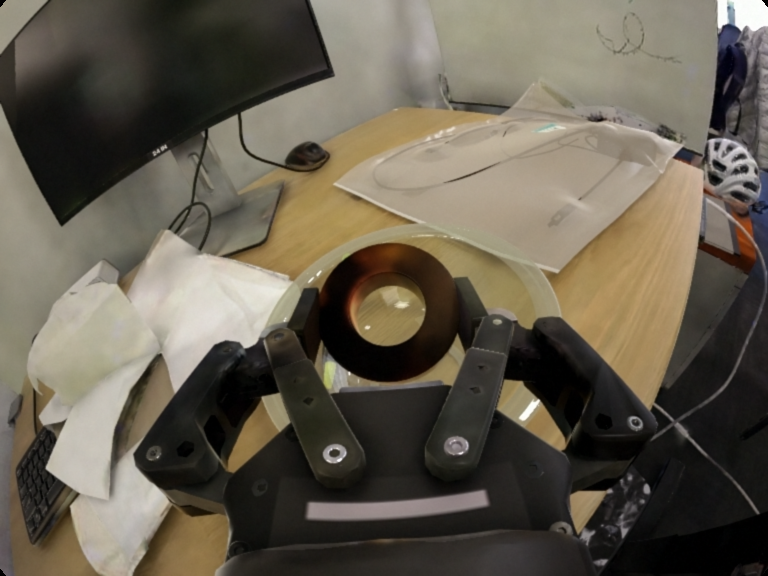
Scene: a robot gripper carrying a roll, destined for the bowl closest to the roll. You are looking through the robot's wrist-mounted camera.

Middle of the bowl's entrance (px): [402, 316]
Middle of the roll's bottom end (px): [391, 318]
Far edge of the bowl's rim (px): [375, 240]
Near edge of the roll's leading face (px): [411, 382]
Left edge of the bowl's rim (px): [274, 357]
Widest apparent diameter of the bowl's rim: 275 px
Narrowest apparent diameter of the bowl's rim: 216 px
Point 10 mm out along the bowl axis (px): [398, 304]
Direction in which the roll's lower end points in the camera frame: [0.12, 0.35, 0.93]
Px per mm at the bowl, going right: 1.8
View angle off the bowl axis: 41°
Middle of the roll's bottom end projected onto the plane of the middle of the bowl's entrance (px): [397, 335]
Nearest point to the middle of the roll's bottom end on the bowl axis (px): [396, 299]
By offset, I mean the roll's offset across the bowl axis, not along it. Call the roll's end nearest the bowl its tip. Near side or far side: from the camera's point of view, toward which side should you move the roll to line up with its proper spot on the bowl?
Far side
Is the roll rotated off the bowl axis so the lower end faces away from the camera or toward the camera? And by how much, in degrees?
Away, 25°
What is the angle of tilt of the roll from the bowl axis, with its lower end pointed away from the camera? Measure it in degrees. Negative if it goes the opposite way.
25
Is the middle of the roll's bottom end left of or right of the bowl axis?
Left
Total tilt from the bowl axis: 25°
